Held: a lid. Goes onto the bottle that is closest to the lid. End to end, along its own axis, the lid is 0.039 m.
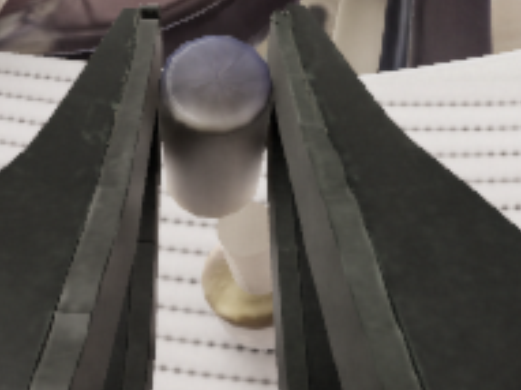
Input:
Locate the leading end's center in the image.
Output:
(212,176)

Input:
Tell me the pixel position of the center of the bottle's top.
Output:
(246,227)

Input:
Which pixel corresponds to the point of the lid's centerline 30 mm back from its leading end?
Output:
(215,107)

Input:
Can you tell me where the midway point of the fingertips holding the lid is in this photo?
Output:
(214,40)

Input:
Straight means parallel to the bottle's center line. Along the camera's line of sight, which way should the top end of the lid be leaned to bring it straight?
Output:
Away from the camera

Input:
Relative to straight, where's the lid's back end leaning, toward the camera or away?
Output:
It's leaning toward the camera.

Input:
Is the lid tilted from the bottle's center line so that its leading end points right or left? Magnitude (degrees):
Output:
left, 6 degrees

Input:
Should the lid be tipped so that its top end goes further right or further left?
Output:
left

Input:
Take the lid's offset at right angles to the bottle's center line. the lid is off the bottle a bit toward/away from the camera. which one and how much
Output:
away, 1.6 mm

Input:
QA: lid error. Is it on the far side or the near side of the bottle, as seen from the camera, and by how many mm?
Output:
Far side, 1.6 mm

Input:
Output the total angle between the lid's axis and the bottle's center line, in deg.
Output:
10 degrees
